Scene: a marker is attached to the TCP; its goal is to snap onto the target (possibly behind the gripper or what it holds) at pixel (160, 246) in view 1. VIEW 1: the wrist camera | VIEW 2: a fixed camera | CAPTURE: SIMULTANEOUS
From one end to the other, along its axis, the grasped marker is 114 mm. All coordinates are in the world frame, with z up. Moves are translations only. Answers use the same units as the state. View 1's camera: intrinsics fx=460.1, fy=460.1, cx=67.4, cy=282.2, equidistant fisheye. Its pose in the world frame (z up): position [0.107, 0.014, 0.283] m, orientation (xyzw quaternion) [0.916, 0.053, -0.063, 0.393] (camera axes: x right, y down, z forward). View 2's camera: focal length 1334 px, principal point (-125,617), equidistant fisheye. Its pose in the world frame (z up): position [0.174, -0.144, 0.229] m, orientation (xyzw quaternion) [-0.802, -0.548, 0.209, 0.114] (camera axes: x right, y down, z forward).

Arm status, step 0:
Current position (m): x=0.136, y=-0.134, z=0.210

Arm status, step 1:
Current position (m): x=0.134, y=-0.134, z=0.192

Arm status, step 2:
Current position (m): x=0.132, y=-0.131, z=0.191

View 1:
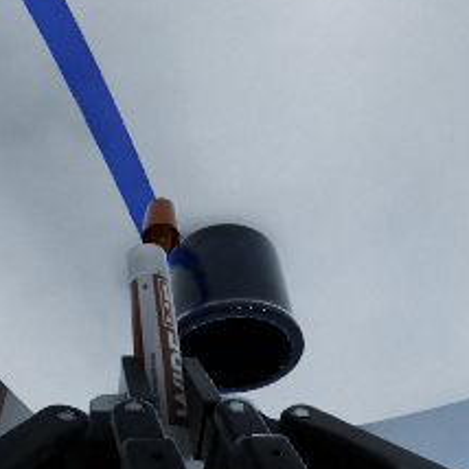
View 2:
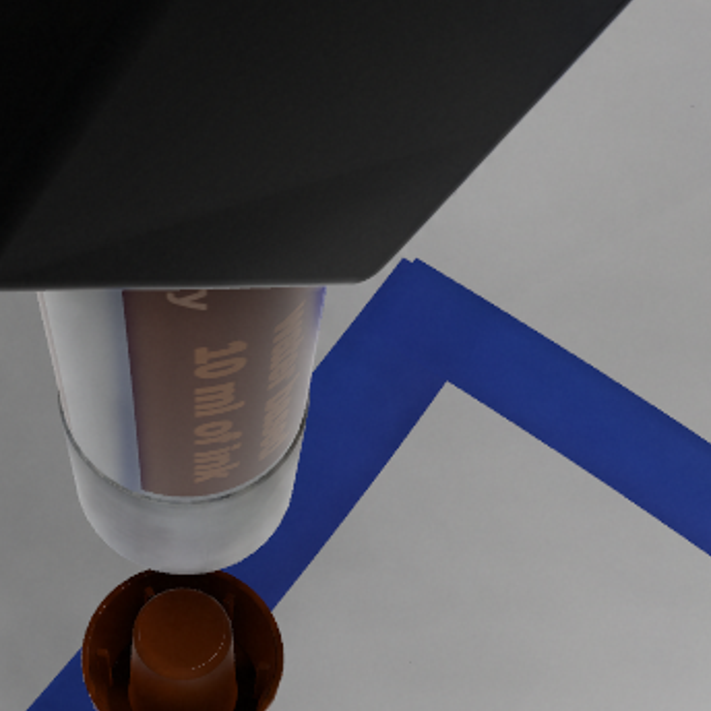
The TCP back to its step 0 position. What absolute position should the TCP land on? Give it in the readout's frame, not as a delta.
x=0.136, y=-0.134, z=0.210
